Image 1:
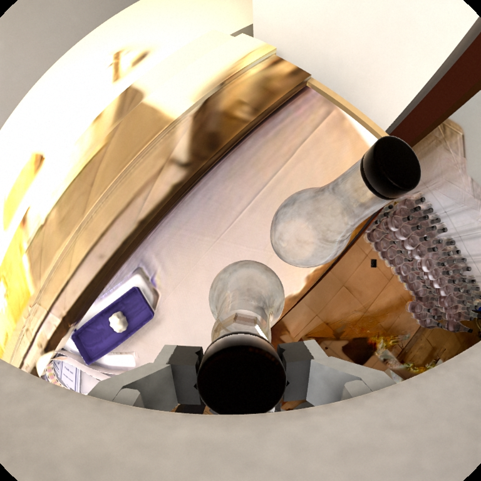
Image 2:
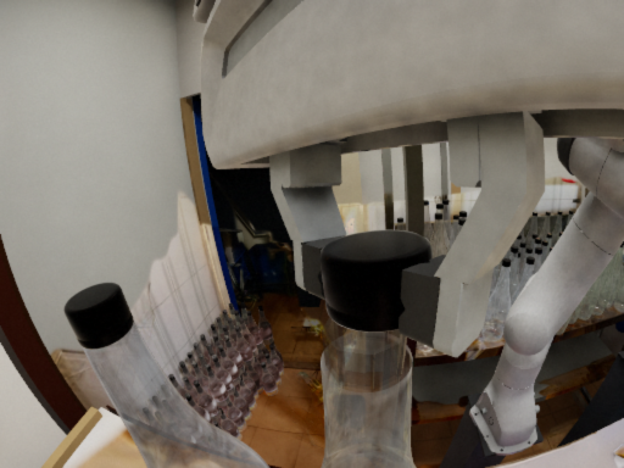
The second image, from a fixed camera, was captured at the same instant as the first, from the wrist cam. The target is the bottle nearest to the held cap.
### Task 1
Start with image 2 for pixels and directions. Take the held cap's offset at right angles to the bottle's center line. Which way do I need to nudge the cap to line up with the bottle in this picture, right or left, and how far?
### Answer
Left, 4 mm
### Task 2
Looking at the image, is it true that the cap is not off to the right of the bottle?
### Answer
No
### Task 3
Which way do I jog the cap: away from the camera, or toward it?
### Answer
toward
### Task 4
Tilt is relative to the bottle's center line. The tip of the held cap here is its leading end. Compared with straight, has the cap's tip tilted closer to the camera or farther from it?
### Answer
Closer to the camera.
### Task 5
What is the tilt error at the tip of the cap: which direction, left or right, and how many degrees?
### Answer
Right, 3°
